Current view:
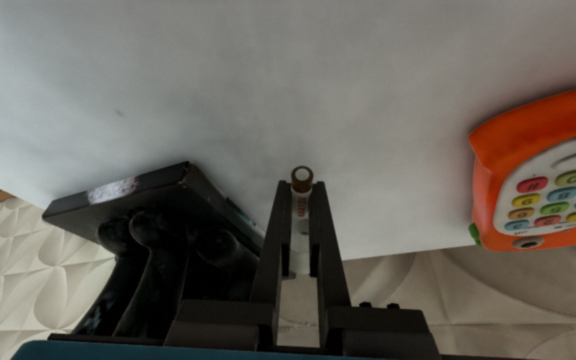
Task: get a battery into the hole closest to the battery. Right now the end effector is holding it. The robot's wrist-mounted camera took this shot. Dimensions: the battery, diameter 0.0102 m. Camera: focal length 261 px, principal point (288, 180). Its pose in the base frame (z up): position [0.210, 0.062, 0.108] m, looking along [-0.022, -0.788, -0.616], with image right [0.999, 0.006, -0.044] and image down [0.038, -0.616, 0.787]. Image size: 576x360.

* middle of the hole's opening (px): (305, 226)
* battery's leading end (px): (300, 211)
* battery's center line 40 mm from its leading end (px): (302, 177)
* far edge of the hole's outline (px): (306, 218)
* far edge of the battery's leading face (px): (301, 203)
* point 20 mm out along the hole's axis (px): (307, 209)
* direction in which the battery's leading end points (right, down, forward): [0.02, 0.49, 0.87]
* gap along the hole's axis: 12 mm
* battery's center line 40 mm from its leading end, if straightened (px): (303, 167)
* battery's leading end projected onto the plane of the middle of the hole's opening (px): (299, 221)

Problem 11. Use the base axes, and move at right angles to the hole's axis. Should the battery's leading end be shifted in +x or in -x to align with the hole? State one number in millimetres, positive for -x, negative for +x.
-4

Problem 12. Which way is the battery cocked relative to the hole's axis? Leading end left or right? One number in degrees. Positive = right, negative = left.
0

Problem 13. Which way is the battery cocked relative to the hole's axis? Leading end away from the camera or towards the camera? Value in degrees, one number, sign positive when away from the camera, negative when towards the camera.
9

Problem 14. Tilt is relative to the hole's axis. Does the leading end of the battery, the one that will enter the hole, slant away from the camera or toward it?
away

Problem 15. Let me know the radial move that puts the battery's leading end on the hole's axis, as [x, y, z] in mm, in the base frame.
[3.8, 0.0, 3.8]

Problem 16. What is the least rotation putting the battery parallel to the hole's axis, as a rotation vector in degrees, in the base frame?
[-9, 0, -1]

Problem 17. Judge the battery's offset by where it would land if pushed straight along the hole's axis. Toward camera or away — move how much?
3 mm toward the camera.

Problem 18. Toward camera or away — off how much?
3 mm away from the camera.
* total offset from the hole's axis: 5 mm
